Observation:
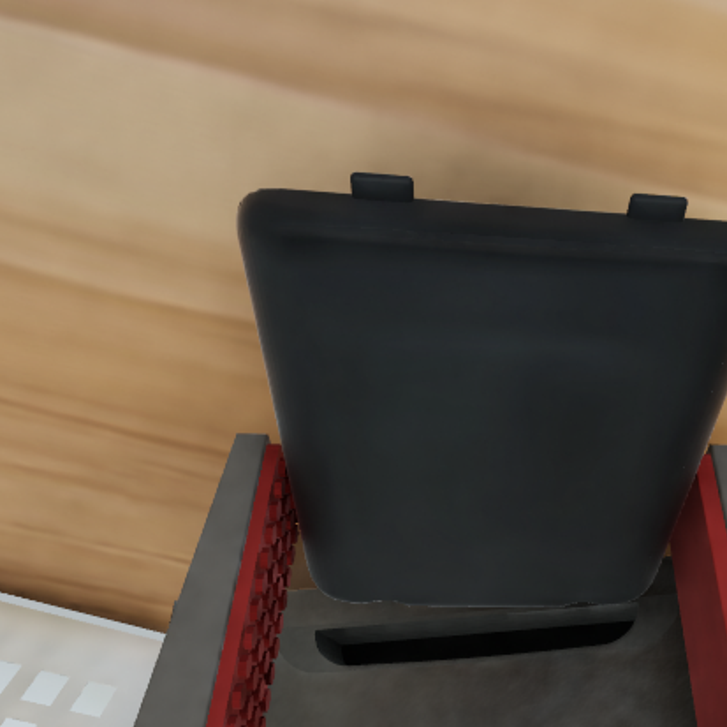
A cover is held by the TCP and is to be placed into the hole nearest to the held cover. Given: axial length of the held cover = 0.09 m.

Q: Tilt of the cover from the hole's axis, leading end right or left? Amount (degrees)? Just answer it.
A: left, 15°
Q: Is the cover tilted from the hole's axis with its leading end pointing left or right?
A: left
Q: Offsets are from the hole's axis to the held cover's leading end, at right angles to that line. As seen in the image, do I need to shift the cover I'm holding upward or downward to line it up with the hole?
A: downward
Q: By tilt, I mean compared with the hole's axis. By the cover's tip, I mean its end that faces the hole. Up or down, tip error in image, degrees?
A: Down 14°
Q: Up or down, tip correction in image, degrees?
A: Up 14°
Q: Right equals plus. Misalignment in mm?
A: 4 mm
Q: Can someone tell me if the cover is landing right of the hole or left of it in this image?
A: It's landing right of it.
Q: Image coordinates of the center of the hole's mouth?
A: [473, 636]
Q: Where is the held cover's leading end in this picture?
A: [485, 595]
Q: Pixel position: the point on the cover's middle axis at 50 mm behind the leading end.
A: [501, 428]
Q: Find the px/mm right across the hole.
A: 4.9
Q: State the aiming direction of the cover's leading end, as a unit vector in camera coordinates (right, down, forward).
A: [-0.12, 0.70, 0.71]
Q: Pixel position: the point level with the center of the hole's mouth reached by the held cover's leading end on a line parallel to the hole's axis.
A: [495, 608]
